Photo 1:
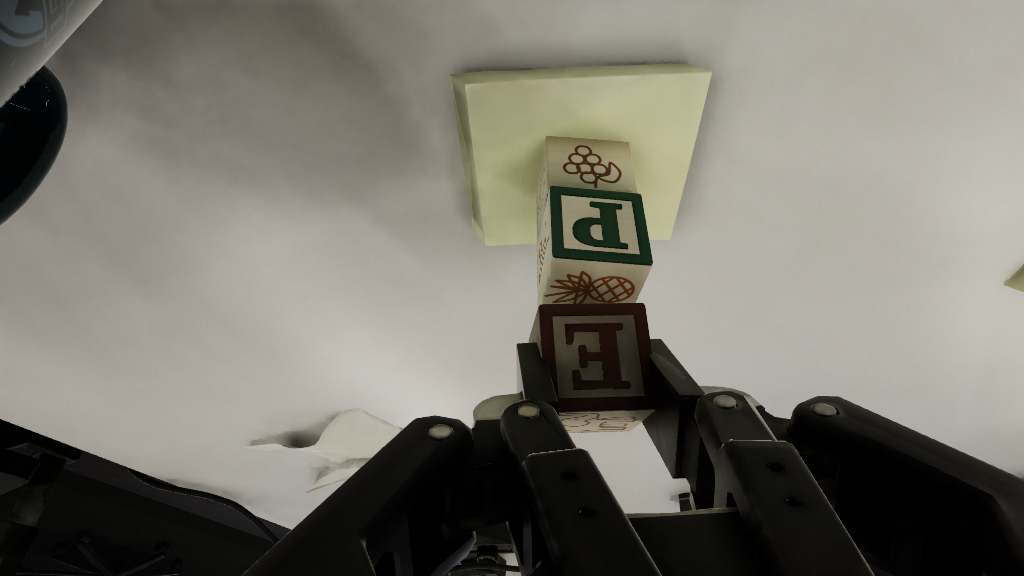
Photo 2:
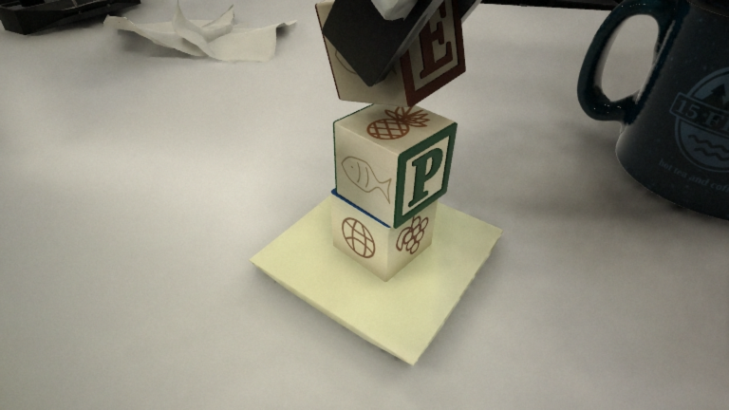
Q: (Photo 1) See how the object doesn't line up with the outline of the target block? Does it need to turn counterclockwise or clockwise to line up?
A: clockwise

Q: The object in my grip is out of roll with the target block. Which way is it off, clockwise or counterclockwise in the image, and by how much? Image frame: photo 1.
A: Counterclockwise, by 2°.

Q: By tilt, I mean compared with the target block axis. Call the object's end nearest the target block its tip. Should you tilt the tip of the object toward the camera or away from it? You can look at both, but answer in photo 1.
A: away

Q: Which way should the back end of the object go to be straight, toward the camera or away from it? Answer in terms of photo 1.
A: Toward the camera, by 14°.

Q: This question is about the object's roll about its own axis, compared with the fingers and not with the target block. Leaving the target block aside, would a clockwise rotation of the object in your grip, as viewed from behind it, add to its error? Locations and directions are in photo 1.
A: Yes

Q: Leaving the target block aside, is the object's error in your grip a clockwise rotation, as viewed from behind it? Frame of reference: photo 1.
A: Yes

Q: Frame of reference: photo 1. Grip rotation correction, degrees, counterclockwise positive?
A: +2°

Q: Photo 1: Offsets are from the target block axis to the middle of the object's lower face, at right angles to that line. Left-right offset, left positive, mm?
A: 3.7 mm
